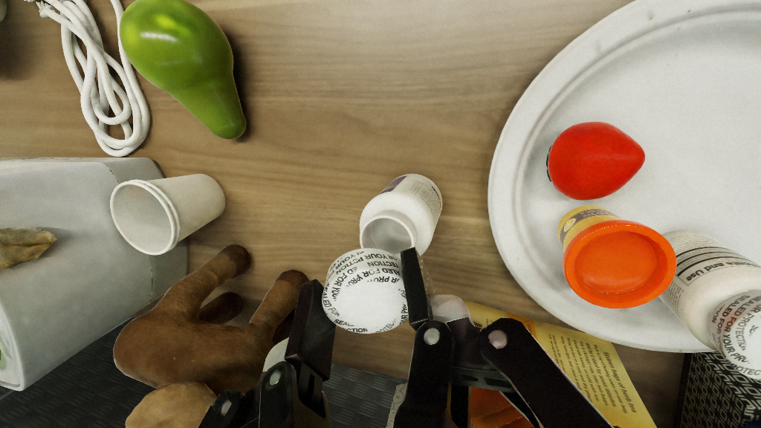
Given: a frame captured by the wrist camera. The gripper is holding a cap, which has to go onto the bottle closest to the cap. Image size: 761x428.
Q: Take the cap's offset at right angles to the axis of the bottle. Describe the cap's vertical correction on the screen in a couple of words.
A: Move it up

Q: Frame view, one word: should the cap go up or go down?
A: up

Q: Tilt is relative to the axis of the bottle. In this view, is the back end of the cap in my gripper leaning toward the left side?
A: No

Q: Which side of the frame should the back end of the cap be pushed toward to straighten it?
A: Left

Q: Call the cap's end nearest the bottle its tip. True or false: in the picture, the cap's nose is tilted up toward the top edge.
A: True

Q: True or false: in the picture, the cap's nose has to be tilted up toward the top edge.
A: False

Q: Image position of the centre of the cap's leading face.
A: (367, 278)

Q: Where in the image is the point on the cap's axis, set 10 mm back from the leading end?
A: (367, 294)

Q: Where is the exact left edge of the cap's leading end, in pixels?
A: (327, 280)

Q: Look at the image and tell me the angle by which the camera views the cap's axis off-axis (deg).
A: 44°

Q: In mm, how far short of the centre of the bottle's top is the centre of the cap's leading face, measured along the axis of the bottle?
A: 32.6 mm

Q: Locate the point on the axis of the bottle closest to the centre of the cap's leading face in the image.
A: (367, 269)

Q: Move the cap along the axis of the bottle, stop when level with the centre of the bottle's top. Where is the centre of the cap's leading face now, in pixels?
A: (386, 249)

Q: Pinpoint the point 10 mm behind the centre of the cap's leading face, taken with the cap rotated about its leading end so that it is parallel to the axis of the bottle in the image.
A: (360, 289)
